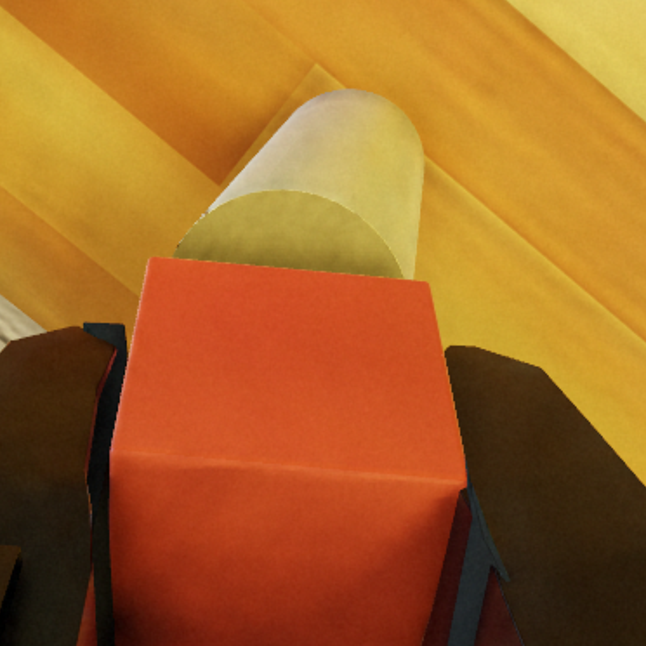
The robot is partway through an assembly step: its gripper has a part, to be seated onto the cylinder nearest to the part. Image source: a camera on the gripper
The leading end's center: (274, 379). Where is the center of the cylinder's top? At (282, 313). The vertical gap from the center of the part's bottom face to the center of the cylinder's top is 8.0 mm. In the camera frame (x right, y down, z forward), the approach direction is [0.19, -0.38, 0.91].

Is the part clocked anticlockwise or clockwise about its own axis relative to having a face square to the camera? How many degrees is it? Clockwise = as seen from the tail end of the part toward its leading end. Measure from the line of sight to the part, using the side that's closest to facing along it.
6° clockwise

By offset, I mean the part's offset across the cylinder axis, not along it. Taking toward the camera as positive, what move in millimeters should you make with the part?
5 mm

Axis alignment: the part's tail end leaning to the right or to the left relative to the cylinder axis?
right

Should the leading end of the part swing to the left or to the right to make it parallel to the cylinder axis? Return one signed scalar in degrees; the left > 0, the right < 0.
-13

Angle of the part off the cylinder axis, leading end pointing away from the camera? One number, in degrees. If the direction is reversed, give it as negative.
-11

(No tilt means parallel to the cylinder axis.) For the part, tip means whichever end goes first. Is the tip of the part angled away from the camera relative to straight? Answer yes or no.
no

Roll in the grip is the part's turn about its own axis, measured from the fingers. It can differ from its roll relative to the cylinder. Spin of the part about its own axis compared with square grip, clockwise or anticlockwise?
clockwise
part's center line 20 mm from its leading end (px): (273, 504)
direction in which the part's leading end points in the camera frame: [0.05, -0.60, 0.80]
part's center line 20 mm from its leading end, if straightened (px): (242, 459)
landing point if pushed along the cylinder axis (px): (284, 353)
